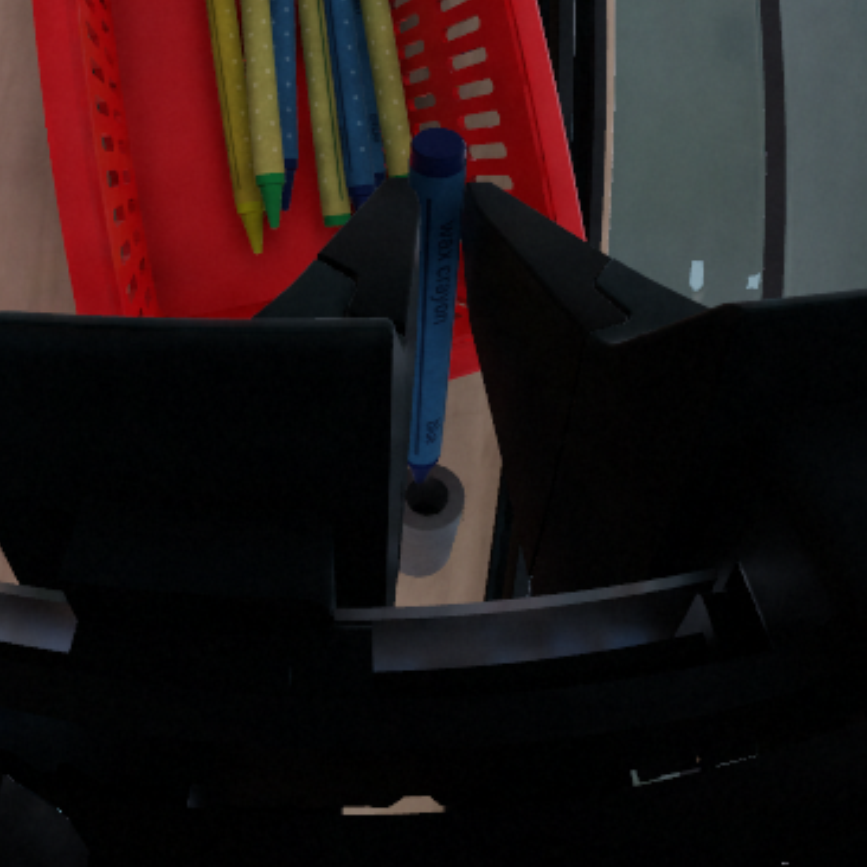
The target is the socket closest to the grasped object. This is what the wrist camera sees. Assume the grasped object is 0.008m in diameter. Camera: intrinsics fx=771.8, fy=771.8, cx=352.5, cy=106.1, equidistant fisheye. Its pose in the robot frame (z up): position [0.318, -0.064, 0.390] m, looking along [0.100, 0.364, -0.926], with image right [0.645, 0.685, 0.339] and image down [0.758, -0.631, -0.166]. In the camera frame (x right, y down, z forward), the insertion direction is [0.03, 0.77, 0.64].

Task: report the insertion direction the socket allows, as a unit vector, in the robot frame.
[0.66, -0.24, -0.71]
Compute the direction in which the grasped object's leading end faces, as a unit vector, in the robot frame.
[0.71, -0.30, -0.64]
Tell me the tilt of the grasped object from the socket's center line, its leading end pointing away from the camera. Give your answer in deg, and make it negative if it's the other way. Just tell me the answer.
-6
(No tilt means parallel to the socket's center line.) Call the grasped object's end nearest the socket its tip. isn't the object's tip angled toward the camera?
yes
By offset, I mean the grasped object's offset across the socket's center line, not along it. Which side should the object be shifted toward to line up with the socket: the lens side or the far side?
the lens side
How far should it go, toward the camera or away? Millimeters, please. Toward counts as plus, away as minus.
+3 mm
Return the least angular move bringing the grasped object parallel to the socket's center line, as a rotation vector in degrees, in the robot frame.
[4, 5, 2]
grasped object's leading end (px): [419, 480]
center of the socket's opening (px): [427, 495]
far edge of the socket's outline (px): [429, 476]
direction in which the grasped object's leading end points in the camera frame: [0.03, 0.83, 0.55]
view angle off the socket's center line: 22°
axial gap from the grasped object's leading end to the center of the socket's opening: 2 mm
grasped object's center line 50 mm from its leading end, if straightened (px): [432, 366]
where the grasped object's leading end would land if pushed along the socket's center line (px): [419, 483]
